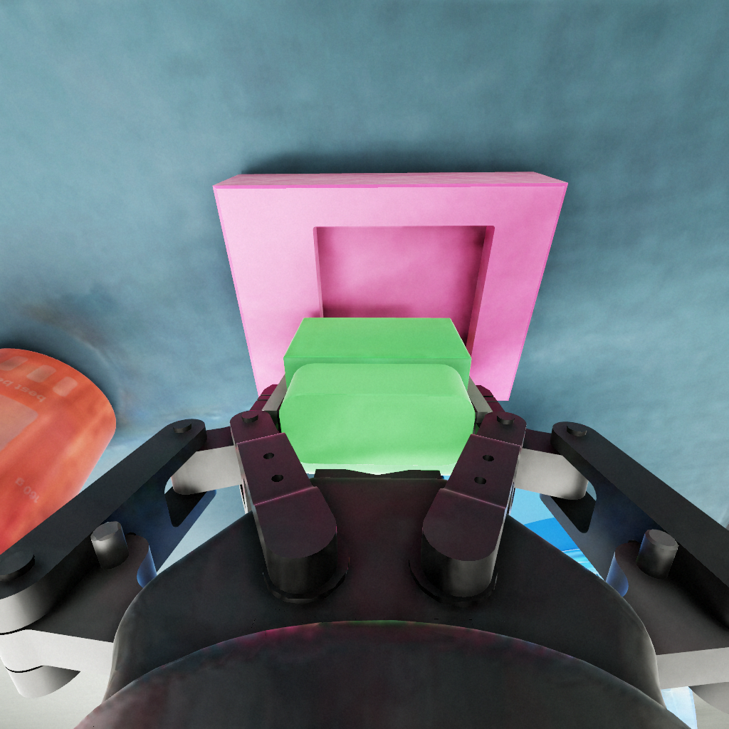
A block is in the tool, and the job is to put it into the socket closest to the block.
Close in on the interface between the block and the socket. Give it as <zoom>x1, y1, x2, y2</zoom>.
<zoom>180, 140, 630, 590</zoom>
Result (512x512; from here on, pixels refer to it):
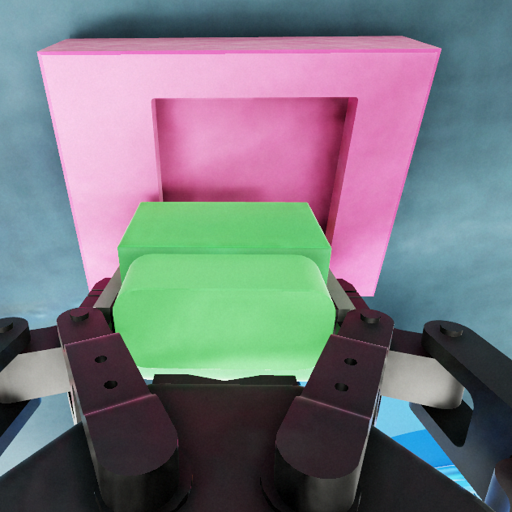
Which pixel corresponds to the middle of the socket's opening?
(249, 192)
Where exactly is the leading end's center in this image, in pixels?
(223, 275)
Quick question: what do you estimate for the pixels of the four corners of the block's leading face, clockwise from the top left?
(139, 201), (308, 202), (294, 337), (151, 335)
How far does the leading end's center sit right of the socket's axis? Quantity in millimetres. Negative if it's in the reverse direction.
-13.0
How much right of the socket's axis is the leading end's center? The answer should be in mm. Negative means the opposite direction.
-13.0
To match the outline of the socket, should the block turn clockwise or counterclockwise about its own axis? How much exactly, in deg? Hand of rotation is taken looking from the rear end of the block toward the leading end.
0°
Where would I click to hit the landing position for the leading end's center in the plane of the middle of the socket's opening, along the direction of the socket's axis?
(222, 264)
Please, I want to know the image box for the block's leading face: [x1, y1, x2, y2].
[139, 201, 308, 337]
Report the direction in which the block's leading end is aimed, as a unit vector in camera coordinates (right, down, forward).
[0.03, -0.46, 0.89]
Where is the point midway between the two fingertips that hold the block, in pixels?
(222, 290)
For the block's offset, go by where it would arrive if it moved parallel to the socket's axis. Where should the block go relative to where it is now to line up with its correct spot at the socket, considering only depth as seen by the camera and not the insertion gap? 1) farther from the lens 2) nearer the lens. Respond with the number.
2
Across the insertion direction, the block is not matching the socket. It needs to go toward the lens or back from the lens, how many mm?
Toward the lens, 31.8 mm.
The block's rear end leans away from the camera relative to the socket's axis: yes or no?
no
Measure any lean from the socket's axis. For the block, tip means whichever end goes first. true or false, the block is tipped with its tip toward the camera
false
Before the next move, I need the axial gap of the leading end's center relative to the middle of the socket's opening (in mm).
7.2 mm
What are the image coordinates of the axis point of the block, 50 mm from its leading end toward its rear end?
(222, 360)
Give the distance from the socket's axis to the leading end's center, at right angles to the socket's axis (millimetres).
34.4 mm
